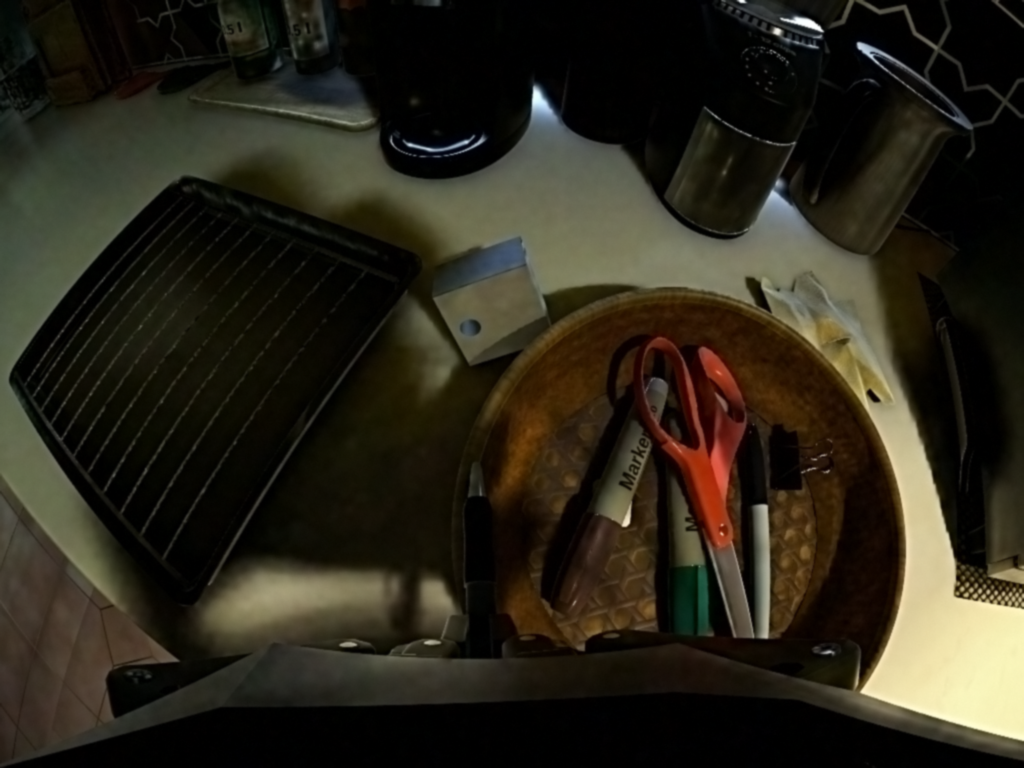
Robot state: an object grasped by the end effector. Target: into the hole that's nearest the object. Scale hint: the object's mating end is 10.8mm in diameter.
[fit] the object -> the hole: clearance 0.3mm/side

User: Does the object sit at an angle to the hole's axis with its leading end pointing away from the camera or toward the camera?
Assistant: toward

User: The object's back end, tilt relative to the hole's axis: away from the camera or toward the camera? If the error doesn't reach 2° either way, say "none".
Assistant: away

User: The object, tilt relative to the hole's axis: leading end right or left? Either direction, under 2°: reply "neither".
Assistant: neither

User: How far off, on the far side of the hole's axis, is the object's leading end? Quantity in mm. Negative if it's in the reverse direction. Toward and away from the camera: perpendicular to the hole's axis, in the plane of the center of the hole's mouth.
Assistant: -7.2
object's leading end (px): [476, 463]
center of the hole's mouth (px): [470, 327]
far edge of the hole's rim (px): [470, 336]
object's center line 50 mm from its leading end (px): [480, 590]
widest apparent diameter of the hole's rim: 21 px
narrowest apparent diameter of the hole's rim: 17 px
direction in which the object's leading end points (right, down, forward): [-0.06, -0.76, 0.64]
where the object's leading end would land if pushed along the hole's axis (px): [470, 317]
